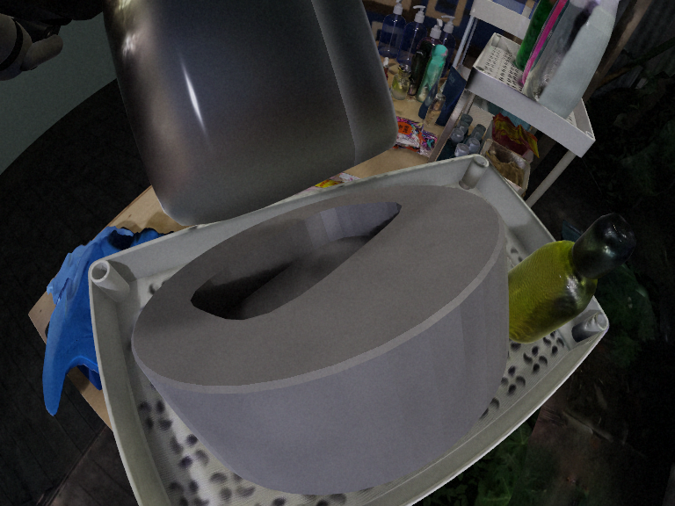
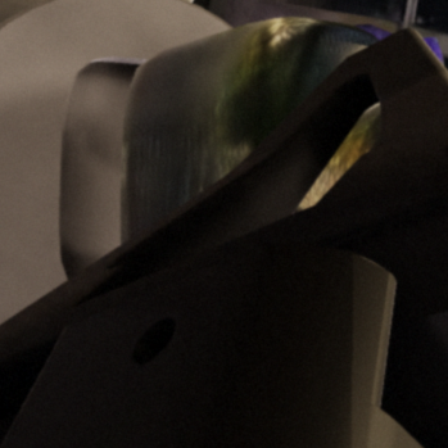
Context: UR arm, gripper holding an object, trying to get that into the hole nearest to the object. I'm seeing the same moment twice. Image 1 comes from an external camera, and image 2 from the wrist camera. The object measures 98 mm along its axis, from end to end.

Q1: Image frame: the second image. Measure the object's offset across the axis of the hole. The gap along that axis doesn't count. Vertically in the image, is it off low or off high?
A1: High

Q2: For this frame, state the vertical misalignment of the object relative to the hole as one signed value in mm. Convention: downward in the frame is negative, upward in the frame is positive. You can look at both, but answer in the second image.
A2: +0.6 mm

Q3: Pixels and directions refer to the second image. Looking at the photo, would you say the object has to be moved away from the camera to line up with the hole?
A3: No
